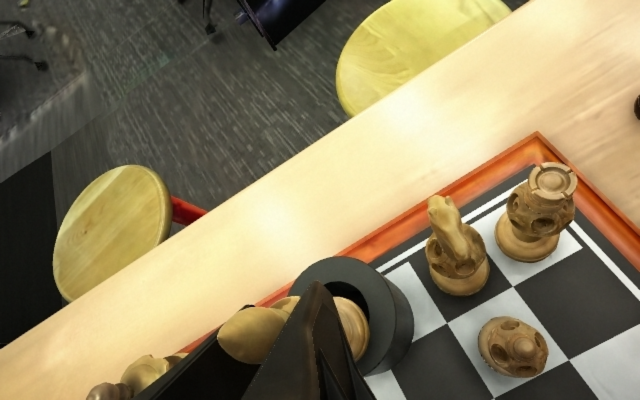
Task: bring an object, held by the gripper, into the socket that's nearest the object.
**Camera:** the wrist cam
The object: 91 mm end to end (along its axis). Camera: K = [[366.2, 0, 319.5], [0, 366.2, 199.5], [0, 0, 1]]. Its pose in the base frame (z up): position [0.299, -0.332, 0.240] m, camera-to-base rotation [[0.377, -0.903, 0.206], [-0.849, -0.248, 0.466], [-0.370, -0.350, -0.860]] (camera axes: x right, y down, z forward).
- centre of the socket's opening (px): [336, 315]
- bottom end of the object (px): [337, 331]
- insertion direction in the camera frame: [0.37, 0.35, 0.86]
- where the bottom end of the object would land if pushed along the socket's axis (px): [339, 331]
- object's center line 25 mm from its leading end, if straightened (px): [316, 328]

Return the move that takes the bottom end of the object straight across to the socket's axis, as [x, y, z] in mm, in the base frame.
[6.0, 4.0, 0.0]

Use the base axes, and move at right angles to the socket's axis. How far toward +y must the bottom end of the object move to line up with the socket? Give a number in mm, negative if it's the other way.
+4.0

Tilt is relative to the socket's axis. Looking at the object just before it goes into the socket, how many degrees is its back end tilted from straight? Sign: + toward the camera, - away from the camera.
+2°

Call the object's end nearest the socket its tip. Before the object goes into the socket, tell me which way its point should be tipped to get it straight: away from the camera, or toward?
Toward

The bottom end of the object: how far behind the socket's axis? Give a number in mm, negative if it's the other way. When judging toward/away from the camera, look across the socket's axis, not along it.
-2.6

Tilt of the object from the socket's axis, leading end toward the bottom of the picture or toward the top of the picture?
up

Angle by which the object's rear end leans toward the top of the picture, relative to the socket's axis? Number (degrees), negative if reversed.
-4

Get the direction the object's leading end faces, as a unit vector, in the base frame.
[0.05, 0.04, -1.00]
